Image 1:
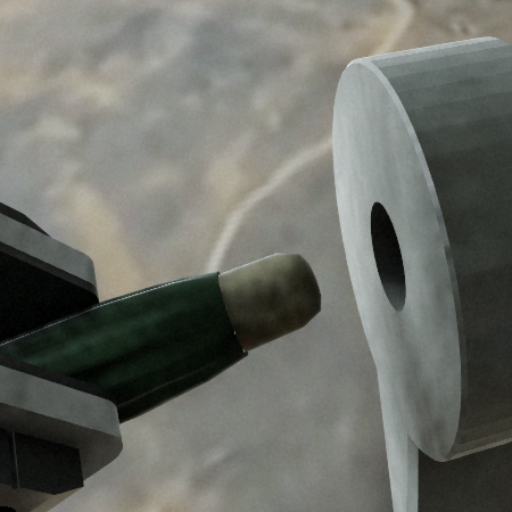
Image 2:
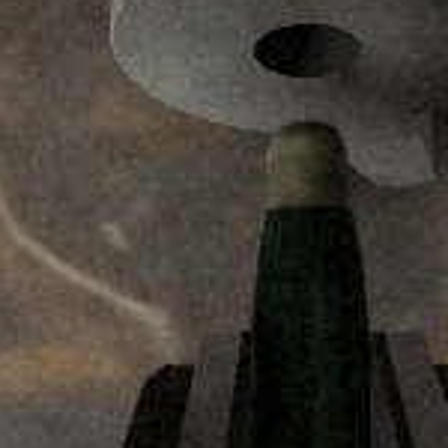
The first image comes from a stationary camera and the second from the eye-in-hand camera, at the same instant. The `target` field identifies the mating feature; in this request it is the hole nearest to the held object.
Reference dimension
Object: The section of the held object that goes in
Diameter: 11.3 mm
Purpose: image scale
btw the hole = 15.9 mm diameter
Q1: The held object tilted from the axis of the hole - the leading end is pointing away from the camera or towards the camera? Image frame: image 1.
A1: Towards
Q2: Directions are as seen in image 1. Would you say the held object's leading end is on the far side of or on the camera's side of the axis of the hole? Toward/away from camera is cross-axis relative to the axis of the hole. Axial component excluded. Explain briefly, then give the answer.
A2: Image 1: leading end at (316, 279), hole at (387, 256)
Image 2: leading end at (307, 122), hole at (308, 52)
Let g be the gap along the axis, d the offset away from image 1's camera, and s the offset downward in image 1
s ≈ 0.9 mm
In image 1 it looks 10.5 mm out along the axis: 0.97 g + 0.24 d = 10.5
In image 2 it looks -0.3 mm across the axis (right is positive): -0.58 d + 0.81 s = -0.3
Solving: g = 10.4 mm, d = 1.8 mm
=> Far side
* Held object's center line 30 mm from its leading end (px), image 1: (111, 361)
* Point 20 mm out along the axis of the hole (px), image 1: (249, 288)
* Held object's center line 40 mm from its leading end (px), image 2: (312, 407)
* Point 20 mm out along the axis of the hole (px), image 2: (309, 180)
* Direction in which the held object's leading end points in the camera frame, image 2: [-0.02, -0.96, 0.28]
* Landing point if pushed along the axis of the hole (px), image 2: (306, 58)
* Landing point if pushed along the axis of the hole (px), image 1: (386, 263)
